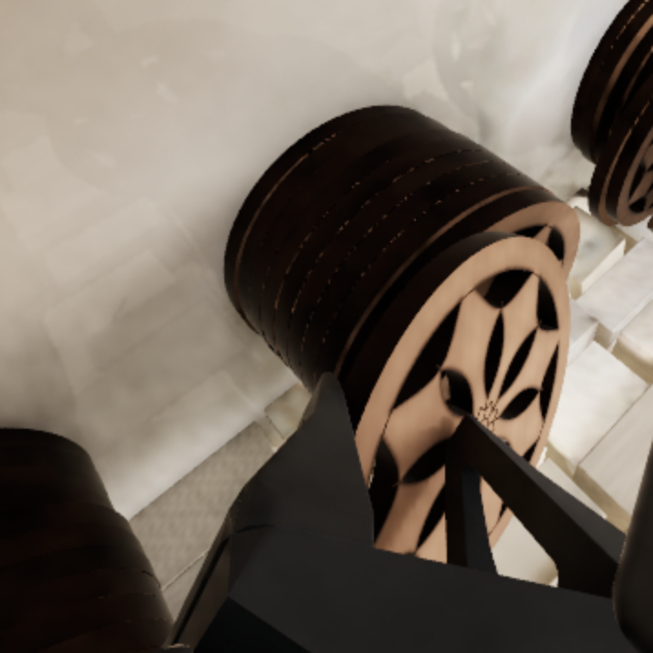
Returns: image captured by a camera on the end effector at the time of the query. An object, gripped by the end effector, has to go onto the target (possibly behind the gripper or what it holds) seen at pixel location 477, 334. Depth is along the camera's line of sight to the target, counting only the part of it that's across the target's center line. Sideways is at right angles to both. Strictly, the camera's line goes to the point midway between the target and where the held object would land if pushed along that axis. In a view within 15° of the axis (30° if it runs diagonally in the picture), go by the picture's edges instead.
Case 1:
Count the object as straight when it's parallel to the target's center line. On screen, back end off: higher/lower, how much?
Higher, 18°
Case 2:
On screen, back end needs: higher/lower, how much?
Lower, 18°
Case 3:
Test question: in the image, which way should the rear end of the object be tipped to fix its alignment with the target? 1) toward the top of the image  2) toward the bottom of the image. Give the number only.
2
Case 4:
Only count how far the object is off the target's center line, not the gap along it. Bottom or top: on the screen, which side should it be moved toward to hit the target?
top
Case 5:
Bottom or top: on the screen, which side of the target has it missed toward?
bottom
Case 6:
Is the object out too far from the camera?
No
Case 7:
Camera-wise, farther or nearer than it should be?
Nearer
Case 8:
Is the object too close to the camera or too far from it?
Too close
